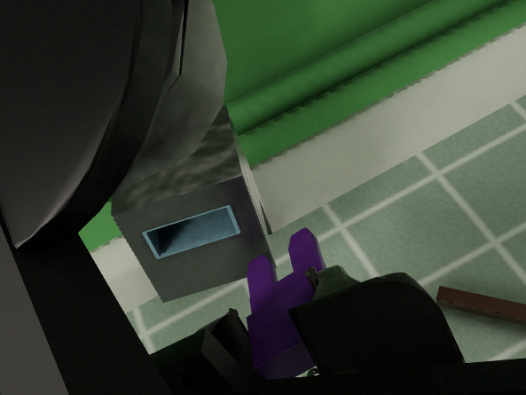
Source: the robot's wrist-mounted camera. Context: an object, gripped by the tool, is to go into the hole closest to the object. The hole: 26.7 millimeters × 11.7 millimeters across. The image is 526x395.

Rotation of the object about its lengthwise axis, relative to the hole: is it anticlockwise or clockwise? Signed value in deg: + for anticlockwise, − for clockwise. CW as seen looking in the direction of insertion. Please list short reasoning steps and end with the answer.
Across its leading end, its midline runs from [249, 266] to [309, 228]
Matched to the hole, that would run from [244, 257] to [314, 237]
So it's rolled about 20° anticlockwise
Answer: 20
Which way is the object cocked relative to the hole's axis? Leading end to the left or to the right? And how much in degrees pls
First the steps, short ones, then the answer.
Leading end at [279, 247]
30 mm back along its center line: [293, 312]
If it were straight, that would be at [297, 317]
The difference has a component of 3.4 px to the left
At about 3.44 px/mm, that's 3.4 / 3.44 = 1.0 mm
Its rear end leans asin(1.0 / 30) = 2° that way, so its leading end points to the right
Answer: 2 degrees right
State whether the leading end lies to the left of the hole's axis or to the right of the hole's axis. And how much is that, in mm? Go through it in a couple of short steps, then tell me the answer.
Leading end at [279, 247], hole at [192, 232]
Gap along the axis ≈ 4.2 mm
Pushed straight in, it lands at [276, 238]
Its miss has a component of 81.7 px to the right
Scale that way ≈ 3.07 px/mm
Offset = 81.7 / 3.07 = 26.6 mm
Answer: 26.6 mm right
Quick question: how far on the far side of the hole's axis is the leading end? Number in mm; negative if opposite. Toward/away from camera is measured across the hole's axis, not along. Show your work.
Leading end at [279, 247], hole at [192, 232]
Gap along the axis ≈ 4.2 mm
Pushed straight in, it lands at [276, 238]
Its miss has a component of 22.2 px further from the camera
Scale that way ≈ 2.26 px/mm
Offset = 22.2 / 2.26 = 9.8 mm
Answer: 9.8
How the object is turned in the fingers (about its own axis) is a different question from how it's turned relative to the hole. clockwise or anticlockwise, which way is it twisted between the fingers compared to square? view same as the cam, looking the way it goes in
anticlockwise
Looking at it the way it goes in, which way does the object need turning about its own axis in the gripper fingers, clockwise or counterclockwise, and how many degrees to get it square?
8° clockwise
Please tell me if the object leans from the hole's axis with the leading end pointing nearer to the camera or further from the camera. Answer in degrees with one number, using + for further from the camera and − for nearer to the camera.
4
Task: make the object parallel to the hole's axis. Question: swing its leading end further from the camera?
No
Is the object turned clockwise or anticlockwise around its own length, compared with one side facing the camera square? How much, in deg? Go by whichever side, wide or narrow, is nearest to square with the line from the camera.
25 degrees anticlockwise
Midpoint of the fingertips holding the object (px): [287, 311]
